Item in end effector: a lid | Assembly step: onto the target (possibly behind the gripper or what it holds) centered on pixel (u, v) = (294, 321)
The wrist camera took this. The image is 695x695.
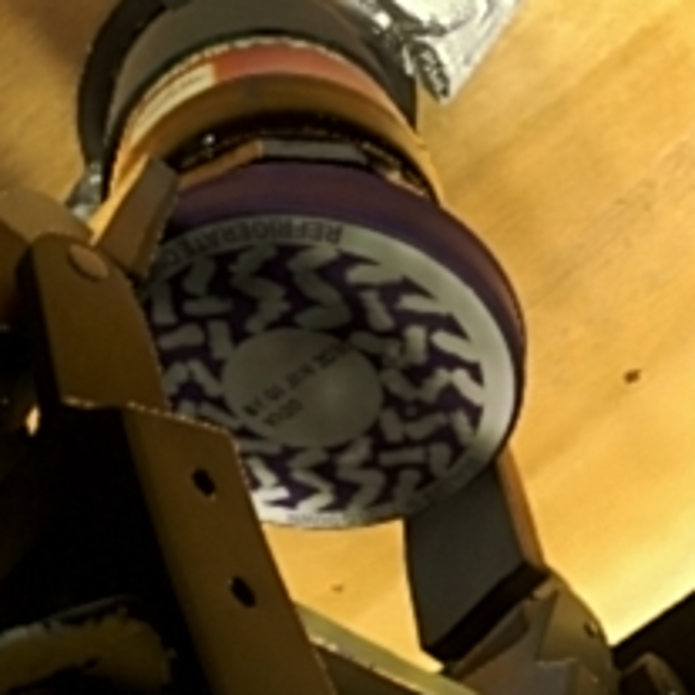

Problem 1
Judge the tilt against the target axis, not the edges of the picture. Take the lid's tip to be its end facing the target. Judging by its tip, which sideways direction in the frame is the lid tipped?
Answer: Right
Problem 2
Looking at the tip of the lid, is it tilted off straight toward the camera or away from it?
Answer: Toward
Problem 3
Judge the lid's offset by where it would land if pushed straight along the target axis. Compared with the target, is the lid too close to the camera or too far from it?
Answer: Too close
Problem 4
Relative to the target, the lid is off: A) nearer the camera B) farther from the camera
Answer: A
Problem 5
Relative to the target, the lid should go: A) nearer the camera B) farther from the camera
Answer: B
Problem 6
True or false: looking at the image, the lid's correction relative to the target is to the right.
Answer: False
